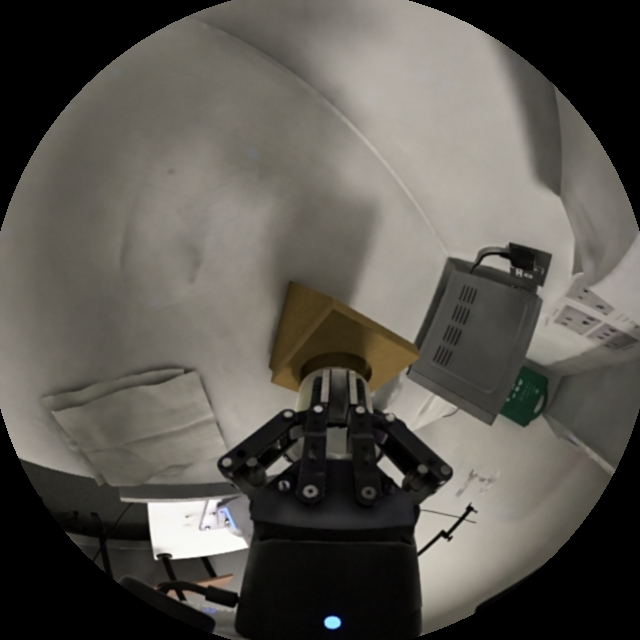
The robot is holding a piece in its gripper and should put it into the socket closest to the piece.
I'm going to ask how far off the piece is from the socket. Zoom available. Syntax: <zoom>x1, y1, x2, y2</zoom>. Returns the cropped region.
<zoom>250, 280, 440, 470</zoom>
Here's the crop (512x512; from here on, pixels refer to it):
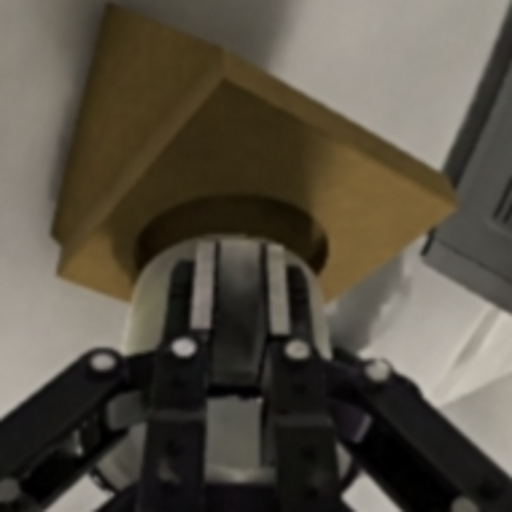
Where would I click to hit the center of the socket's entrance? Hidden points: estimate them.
(231, 259)
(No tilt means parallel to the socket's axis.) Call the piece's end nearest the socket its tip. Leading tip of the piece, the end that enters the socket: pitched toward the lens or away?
Away
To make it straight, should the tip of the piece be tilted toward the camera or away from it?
The tip should be tilted 13° toward the camera.
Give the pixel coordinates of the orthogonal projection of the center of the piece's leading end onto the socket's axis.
(231, 278)
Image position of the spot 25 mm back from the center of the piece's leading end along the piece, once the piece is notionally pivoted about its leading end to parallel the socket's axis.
(229, 355)
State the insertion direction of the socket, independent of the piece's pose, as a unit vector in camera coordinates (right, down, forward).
[0.02, -0.64, 0.77]
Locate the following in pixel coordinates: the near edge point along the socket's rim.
(229, 193)
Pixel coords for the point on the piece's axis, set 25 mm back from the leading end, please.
(226, 346)
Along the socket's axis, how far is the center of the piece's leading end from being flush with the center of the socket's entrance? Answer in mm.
10 mm
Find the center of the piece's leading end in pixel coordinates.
(227, 303)
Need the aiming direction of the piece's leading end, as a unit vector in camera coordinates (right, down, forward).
[0.07, -0.44, 0.89]
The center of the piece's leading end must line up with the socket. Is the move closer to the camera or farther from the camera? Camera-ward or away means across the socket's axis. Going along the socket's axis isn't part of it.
closer
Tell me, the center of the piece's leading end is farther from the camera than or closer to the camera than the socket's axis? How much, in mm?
18 mm farther
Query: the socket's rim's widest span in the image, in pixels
196
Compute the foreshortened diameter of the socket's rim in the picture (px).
116
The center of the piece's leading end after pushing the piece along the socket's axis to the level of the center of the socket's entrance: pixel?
(227, 284)
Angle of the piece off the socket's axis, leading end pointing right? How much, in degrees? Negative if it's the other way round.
2
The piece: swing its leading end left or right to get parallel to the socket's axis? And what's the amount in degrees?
2° left
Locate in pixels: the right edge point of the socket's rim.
(328, 254)
